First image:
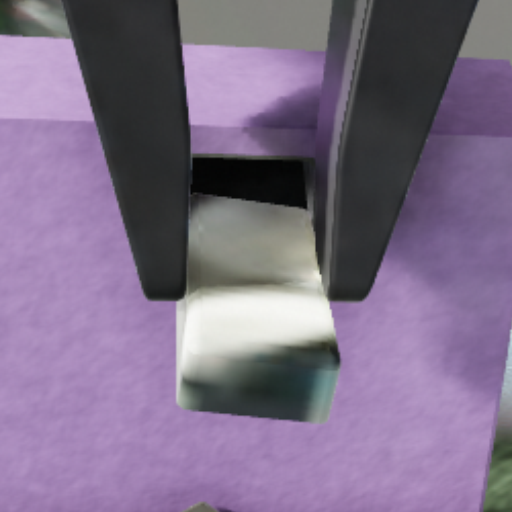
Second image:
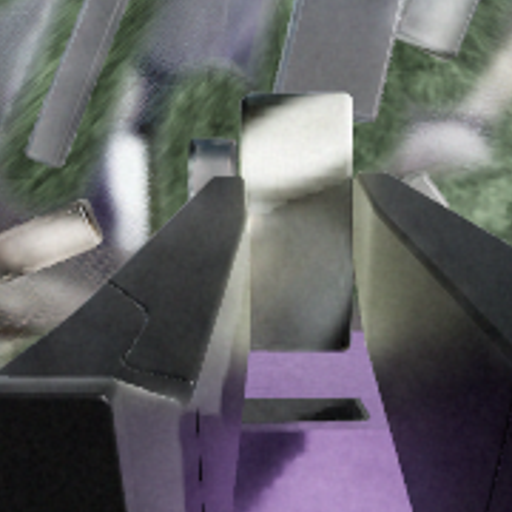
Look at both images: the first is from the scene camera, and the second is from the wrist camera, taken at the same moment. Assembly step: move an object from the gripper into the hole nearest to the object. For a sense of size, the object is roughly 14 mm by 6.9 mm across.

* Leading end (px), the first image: (244, 225)
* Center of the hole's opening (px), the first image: (240, 196)
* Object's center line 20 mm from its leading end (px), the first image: (253, 313)
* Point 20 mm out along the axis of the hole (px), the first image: (242, 289)
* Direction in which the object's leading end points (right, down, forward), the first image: [-0.17, -0.39, 0.91]
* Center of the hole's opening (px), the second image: (296, 409)
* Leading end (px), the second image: (297, 346)
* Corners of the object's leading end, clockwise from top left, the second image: (247, 338), (350, 339), (351, 355), (242, 353)
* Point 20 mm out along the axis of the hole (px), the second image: (300, 264)
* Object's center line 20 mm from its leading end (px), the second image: (297, 196)
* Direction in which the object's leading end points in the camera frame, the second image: [0.02, 0.99, 0.11]
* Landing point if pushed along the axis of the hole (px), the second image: (296, 413)
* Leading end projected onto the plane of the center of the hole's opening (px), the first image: (243, 185)
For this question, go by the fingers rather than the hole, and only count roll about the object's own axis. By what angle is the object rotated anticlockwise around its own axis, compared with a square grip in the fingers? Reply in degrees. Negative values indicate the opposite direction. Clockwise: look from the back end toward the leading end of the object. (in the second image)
-7
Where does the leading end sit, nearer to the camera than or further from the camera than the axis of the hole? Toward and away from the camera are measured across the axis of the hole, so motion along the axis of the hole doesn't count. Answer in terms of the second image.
Nearer
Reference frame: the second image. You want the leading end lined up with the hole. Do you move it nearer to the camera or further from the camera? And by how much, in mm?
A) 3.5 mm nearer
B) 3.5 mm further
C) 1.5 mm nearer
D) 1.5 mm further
D
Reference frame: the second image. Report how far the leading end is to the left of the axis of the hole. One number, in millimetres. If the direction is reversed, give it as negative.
0.1
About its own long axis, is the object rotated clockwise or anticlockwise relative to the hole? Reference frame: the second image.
Clockwise
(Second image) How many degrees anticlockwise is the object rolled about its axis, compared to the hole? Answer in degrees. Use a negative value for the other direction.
-8
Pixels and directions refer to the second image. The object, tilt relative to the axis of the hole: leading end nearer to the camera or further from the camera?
Further
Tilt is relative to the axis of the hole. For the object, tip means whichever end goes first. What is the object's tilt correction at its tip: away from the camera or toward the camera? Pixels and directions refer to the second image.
The tip needs 5° toward the camera.
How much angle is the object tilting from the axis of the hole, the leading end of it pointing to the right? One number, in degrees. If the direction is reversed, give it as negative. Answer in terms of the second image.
1
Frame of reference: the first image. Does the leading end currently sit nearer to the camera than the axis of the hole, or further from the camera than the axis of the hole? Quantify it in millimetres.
Nearer, 1.5 mm
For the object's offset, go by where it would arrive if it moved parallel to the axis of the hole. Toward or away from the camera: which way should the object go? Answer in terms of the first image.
Away from the camera
